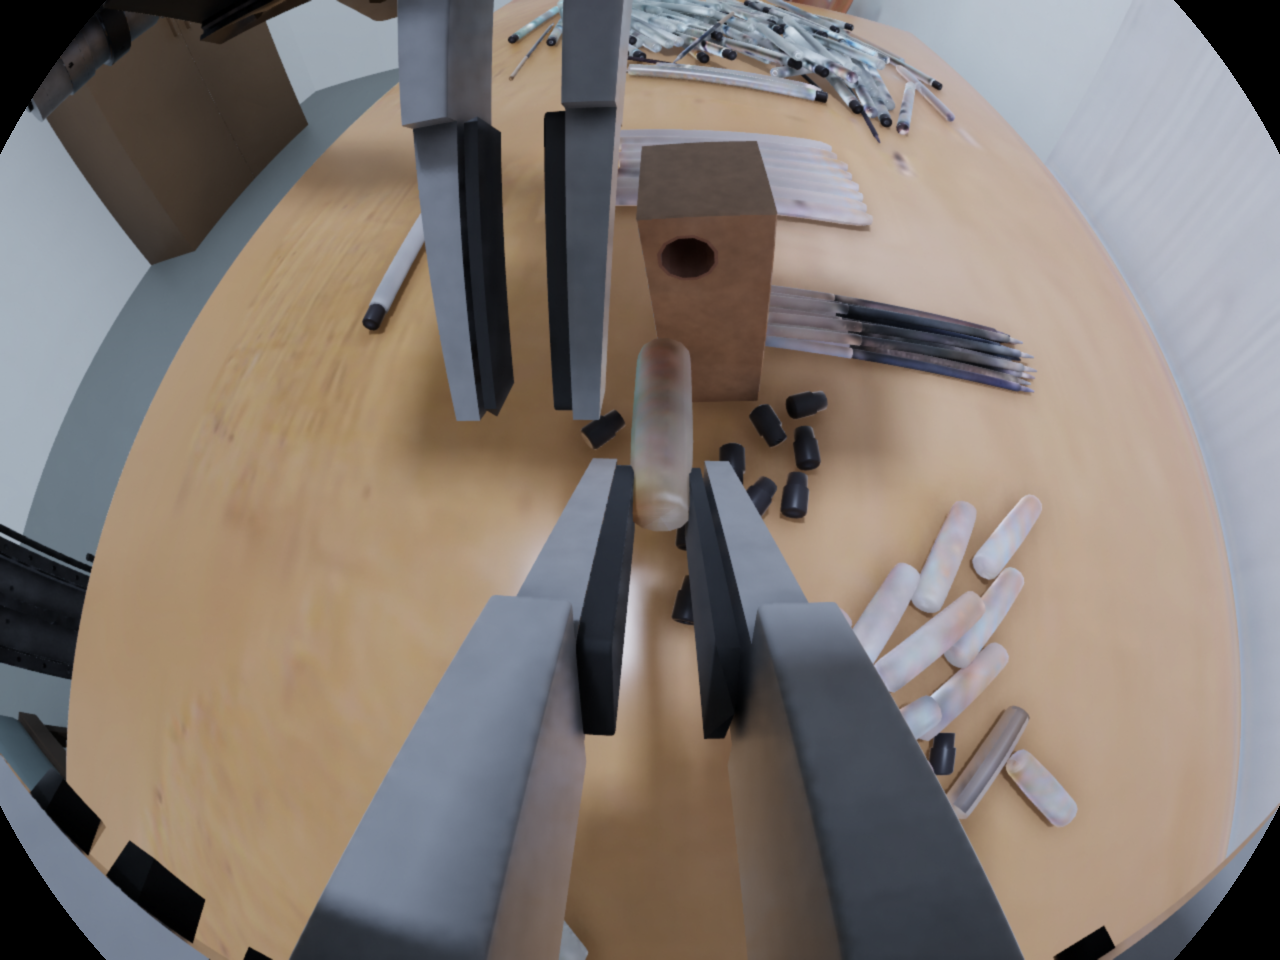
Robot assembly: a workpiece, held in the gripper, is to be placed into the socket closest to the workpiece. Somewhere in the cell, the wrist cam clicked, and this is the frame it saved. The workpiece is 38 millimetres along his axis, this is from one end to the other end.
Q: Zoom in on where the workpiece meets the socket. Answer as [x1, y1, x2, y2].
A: [480, 40, 930, 490]
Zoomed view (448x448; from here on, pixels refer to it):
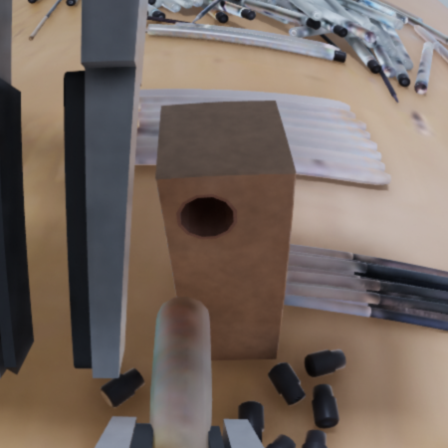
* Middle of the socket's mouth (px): [206, 217]
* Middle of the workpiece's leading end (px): [183, 313]
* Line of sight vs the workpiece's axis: 40 degrees
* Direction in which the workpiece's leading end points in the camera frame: [0.05, -0.81, 0.58]
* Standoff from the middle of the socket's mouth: 25.7 mm
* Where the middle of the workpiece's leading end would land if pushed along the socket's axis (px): [184, 228]

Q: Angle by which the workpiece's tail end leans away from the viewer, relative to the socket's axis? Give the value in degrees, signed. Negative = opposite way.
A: -12

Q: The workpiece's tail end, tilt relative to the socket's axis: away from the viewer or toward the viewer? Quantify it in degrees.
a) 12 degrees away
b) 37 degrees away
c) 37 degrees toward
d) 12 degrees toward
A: d

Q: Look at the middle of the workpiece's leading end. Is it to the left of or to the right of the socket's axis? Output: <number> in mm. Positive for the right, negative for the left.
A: -5.2

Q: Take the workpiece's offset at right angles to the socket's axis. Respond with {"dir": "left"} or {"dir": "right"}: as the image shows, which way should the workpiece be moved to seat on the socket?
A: {"dir": "right"}

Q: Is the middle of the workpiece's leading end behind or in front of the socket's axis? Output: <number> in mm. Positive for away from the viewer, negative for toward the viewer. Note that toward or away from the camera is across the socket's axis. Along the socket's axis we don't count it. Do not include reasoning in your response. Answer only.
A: 3.5

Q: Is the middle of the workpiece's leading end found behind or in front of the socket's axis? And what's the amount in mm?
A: Behind, 3.5 mm
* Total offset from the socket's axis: 6.3 mm
